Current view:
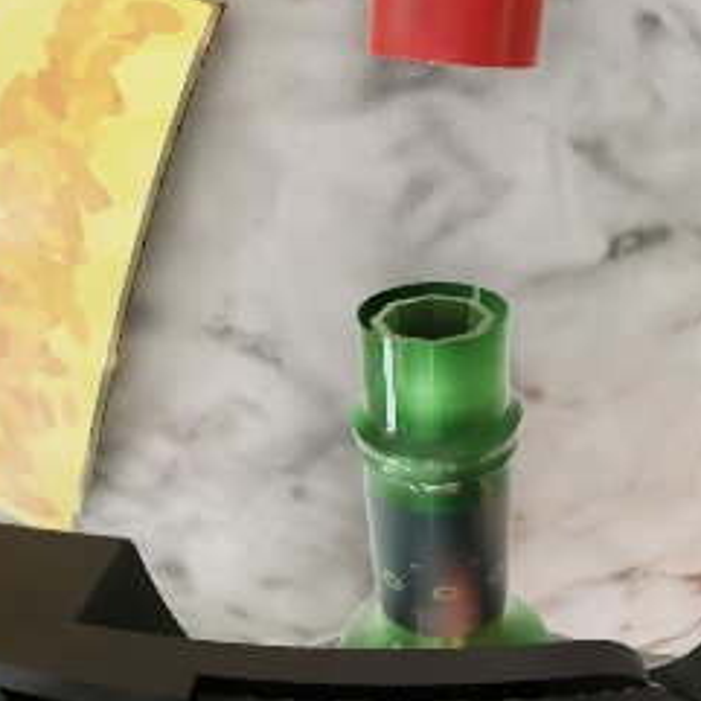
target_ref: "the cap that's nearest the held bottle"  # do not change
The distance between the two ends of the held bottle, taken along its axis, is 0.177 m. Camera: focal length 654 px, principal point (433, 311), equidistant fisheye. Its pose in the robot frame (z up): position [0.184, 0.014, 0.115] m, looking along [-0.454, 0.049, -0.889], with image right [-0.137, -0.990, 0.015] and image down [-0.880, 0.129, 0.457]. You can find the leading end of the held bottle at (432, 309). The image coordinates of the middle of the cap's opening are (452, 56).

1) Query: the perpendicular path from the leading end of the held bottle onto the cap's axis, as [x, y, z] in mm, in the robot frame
[0.0, 0.0, -5.9]

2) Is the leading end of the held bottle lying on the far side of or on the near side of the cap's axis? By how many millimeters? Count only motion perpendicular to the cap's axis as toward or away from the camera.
Can't tell exactly from this view: probably between 22.0 mm to the near side and 1.0 mm to the near side. I'd look again from closer, or from another side.

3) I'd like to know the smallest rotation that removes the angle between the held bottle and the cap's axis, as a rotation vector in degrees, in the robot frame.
[-1, -4, -6]

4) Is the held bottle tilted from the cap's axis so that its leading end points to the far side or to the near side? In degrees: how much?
4 degrees to the far side

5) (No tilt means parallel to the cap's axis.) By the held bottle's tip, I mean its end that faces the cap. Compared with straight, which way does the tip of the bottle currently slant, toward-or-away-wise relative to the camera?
Away from the camera

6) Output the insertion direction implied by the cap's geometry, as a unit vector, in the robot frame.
[0.98, -0.22, 0.00]

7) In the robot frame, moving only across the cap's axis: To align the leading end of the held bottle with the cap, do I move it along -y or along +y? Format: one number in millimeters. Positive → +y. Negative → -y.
0.0

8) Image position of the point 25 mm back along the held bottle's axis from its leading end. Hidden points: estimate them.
(438, 450)

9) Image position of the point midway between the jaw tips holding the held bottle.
(439, 651)

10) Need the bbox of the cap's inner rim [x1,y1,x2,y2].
[370, 48, 535, 68]

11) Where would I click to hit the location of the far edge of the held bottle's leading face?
(435, 282)

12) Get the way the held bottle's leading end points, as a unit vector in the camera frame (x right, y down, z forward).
[-0.03, -0.92, -0.39]

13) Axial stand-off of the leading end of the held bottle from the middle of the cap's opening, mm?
35.6 mm

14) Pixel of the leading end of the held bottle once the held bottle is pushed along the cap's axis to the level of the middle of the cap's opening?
(455, 60)
